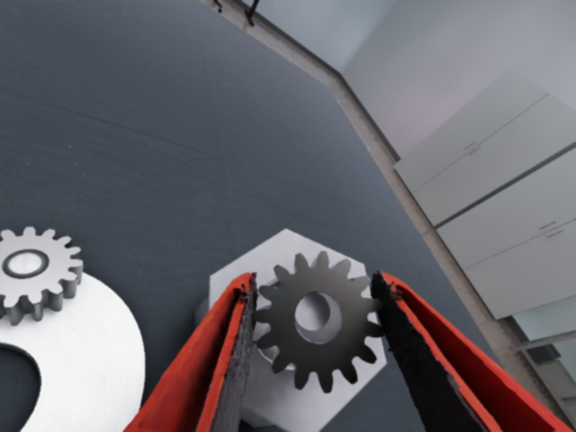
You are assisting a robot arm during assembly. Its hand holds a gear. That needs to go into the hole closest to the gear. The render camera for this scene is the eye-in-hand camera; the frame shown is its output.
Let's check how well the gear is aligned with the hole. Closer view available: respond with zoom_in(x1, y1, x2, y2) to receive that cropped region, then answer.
zoom_in(190, 212, 410, 432)
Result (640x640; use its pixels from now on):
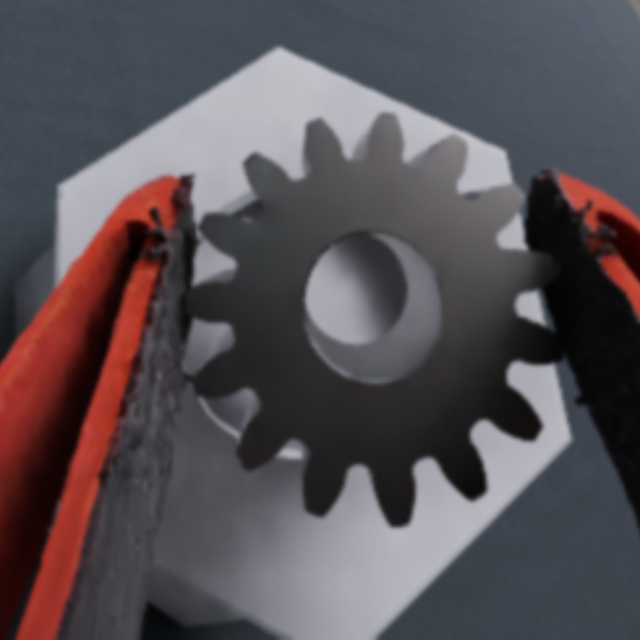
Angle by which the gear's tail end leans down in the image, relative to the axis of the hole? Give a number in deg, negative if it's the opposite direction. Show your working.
Leading end at (354, 286)
20 mm back along its center line: (368, 299)
If it were straight, that would be at (385, 271)
The difference has a component of 28.0 px down in the image
At about 9.08 px/mm, that's 28.0 / 9.08 = 3.1 mm
Its tail end leans asin(3.1 / 20) = 9° that way, so its leading end points up in the image
So: 9
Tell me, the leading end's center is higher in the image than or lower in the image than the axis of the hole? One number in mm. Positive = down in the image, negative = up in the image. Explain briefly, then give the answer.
Leading end at (354, 286), hole at (305, 308)
Gap along the axis ≈ 25.1 mm
Pushed straight in, it lands at (328, 298)
Its miss has a component of 9.9 px up in the image
Scale that way ≈ 6.21 px/mm
Offset = 9.9 / 6.21 = 1.6 mm
So: -1.6
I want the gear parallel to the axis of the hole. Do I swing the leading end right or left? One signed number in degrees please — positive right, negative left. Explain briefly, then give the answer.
Leading end at (354, 286)
20 mm back along its center line: (368, 299)
If it were straight, that would be at (385, 271)
The difference has a component of 17.8 px left
At about 8.34 px/mm, that's 17.8 / 8.34 = 2.1 mm
Its tail end leans asin(2.1 / 20) = 6° that way, so its leading end points right
So: -6
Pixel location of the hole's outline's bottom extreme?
(307, 461)
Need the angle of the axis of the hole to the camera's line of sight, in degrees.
8
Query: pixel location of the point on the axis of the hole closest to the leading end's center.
(327, 298)
